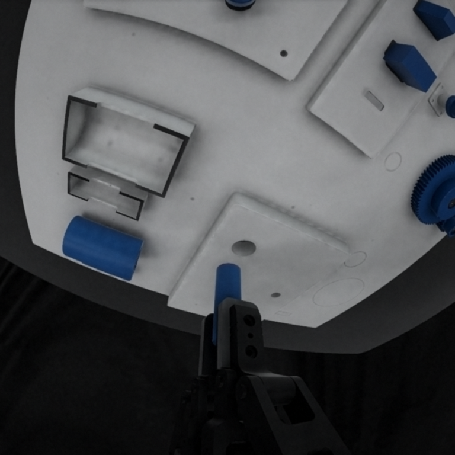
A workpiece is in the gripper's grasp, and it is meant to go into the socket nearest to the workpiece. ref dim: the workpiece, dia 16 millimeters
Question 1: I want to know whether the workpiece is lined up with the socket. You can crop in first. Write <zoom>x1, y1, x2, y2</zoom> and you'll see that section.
<zoom>190, 220, 290, 320</zoom>
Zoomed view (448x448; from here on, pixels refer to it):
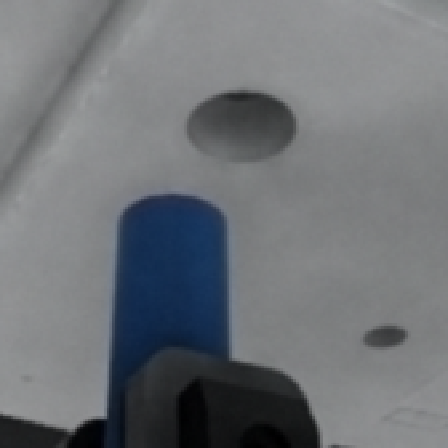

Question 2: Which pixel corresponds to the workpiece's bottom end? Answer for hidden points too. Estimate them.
(172, 225)

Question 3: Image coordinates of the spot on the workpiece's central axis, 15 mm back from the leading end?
(171, 313)

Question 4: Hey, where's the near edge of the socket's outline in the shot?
(242, 92)

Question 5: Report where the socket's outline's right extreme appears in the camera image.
(296, 129)

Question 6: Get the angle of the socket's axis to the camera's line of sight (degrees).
49°

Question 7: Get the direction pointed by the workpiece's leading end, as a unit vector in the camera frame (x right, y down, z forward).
[0.02, -0.68, 0.73]

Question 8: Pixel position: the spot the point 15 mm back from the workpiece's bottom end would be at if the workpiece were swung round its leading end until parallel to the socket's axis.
(170, 313)

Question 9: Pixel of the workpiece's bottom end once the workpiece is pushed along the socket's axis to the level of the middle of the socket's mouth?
(175, 137)

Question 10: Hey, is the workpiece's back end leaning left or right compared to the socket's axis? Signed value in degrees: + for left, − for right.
-1

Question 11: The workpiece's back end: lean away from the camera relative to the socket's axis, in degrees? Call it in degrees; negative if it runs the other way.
0

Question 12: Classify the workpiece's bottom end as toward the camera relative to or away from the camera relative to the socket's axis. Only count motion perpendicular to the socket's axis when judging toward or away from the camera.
Away

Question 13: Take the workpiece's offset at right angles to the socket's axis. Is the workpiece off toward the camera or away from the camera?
away from the camera

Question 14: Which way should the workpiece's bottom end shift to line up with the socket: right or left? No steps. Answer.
Right

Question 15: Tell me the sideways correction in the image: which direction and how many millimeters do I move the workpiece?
Right, 10.2 mm

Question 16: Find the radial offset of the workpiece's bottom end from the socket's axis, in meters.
0.0104 m
